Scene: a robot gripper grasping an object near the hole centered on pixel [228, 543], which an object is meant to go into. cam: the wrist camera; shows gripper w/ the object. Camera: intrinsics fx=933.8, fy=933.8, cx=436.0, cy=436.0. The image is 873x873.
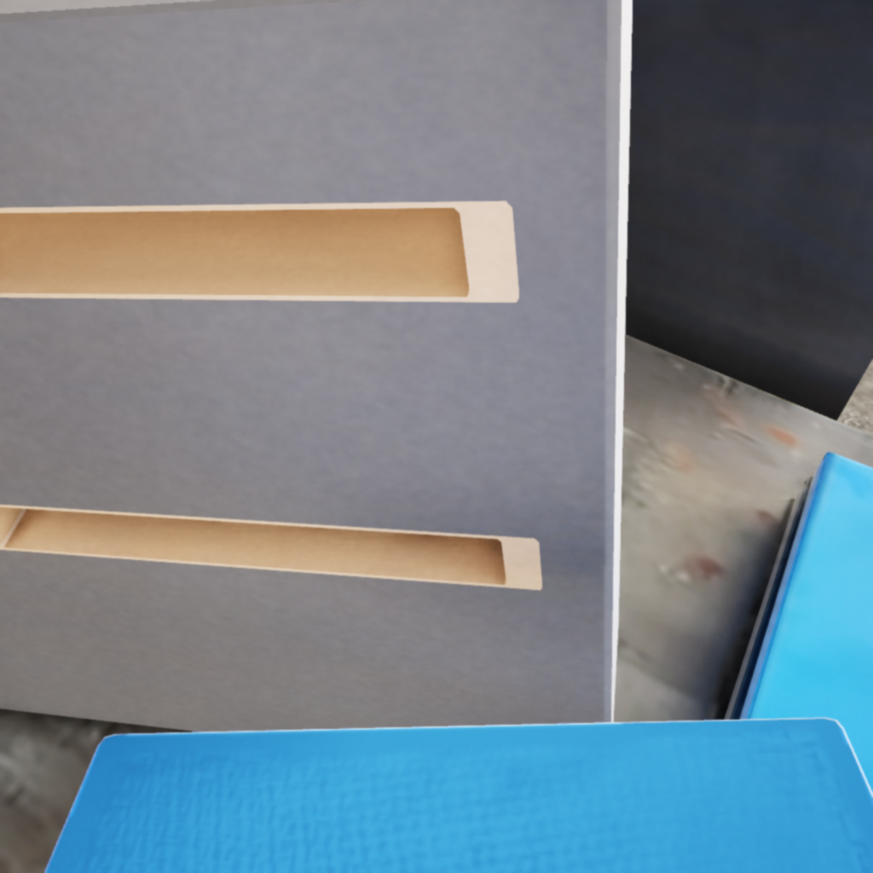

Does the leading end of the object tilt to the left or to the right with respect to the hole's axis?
left
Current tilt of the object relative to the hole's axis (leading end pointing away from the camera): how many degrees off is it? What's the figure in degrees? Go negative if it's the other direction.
15
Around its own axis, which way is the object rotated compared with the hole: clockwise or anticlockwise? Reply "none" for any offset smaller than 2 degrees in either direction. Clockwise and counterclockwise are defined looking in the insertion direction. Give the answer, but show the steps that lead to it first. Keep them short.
Across its leading end, its midline runs from [121, 745] to [832, 741]
Matched to the hole, that would run from [127, 757] to [836, 727]
So it's rolled about 3° clockwise
Final answer: clockwise
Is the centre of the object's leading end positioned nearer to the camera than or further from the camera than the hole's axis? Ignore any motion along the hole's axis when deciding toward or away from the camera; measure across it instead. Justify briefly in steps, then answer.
Leading end at [470, 743], hole at [228, 543]
Gap along the axis ≈ 25.8 mm
Pushed straight in, it lands at [504, 527]
Its miss has a component of 90.0 px nearer to the camera
Scale that way ≈ 4.82 px/mm
Offset = 90.0 / 4.82 = 18.7 mm
Final answer: nearer
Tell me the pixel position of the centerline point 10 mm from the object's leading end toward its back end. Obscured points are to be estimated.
[470, 840]
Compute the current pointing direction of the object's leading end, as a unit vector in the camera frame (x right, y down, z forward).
[0.03, -0.56, 0.83]
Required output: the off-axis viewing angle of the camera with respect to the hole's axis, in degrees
58
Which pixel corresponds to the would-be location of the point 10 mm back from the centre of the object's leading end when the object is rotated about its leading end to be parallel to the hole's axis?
[453, 851]
